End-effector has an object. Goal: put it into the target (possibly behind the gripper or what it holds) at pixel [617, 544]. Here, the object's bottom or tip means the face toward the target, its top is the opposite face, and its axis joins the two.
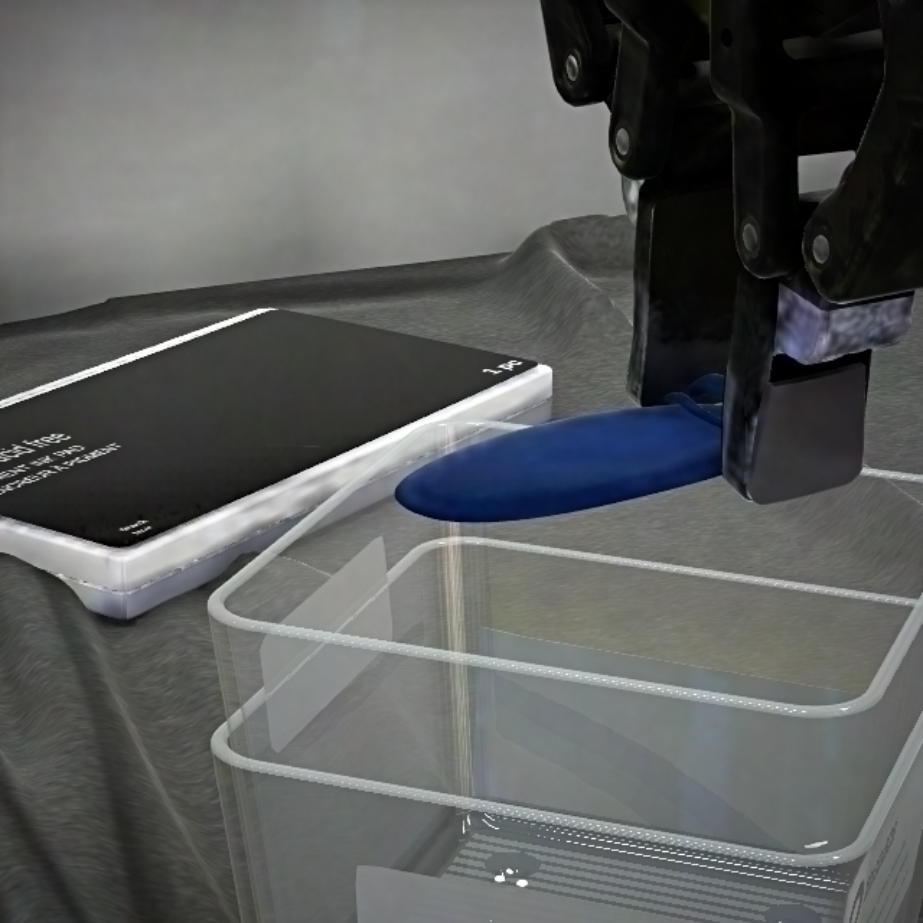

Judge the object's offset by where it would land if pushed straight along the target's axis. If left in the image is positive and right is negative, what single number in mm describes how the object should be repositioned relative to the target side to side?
-4 mm
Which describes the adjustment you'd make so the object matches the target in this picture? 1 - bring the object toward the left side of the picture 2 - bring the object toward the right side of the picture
2
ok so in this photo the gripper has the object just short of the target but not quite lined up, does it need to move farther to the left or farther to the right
farther to the right
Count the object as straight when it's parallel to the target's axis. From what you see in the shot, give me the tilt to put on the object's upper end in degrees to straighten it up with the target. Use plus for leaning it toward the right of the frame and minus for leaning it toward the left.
3°
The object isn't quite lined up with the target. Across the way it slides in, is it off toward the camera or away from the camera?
away
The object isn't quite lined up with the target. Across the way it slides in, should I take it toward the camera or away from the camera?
toward
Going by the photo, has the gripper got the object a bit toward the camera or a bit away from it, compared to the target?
A bit away from the camera, 10 mm.
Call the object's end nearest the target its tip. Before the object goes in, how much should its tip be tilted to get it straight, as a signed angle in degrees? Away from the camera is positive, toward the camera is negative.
-10°
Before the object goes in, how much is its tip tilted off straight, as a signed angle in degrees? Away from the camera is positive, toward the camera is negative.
+10°
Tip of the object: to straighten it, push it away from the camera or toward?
Toward
